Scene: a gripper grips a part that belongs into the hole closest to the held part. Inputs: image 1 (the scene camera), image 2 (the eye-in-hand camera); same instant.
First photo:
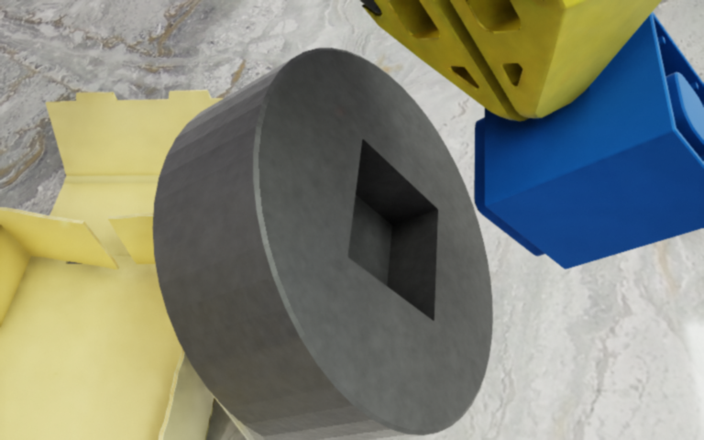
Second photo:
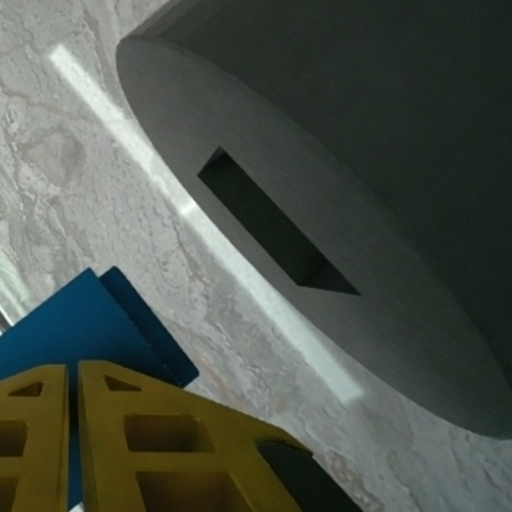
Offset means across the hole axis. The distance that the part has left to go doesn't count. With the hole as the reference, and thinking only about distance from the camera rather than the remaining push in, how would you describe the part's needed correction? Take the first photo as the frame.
Further from the camera
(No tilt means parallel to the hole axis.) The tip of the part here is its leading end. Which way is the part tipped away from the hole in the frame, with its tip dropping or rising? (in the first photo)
dropping
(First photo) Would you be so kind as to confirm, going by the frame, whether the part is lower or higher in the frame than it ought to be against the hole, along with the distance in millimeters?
Higher, 1 mm
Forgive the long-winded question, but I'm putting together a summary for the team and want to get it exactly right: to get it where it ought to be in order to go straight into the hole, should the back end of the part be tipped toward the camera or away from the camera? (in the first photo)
Away
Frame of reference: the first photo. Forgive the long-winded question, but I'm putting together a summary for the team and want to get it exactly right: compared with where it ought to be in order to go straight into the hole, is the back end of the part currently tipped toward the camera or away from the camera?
Toward
